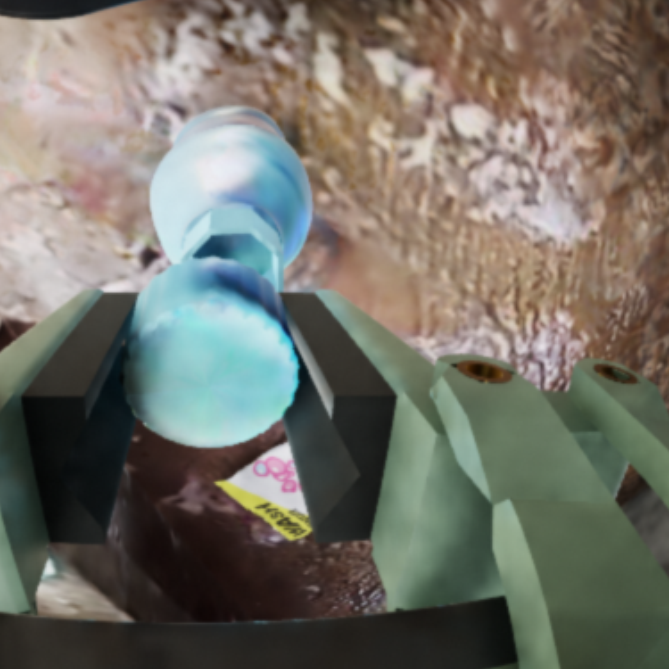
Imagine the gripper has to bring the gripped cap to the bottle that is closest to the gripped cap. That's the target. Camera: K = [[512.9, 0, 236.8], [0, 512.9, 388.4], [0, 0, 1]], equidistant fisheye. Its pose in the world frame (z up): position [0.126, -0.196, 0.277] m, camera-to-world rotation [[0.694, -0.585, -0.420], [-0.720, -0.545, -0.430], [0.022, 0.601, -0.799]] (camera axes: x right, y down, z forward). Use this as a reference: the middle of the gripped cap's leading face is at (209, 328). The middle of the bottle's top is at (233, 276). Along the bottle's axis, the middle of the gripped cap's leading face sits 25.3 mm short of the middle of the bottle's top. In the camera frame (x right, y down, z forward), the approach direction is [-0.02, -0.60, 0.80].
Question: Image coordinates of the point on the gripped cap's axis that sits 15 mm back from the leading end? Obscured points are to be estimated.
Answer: (209, 370)
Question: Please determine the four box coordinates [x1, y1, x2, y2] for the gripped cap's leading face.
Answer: [131, 254, 287, 390]
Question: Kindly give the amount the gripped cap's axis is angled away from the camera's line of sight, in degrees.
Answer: 30.3 degrees
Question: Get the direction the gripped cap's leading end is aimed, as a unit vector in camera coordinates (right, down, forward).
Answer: [-0.05, -0.60, 0.80]
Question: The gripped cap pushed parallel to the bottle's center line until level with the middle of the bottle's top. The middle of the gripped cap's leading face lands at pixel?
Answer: (212, 276)
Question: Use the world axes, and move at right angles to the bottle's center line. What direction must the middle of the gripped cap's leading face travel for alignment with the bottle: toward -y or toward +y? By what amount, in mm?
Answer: -y, 4 mm
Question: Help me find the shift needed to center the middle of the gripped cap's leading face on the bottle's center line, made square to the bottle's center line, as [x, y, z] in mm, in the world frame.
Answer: [3.6, -3.7, 0.0]
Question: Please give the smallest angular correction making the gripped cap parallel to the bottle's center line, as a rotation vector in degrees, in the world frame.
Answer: [-1, -1, 0]
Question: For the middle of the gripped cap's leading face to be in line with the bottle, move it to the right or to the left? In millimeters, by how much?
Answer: right, 5 mm
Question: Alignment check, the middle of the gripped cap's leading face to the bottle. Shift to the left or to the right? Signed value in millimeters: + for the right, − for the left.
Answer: 5
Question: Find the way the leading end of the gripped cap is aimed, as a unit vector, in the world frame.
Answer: [-0.01, 0.02, -1.00]
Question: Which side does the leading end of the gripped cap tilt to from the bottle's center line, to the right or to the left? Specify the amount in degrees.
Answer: left, 1.3 degrees
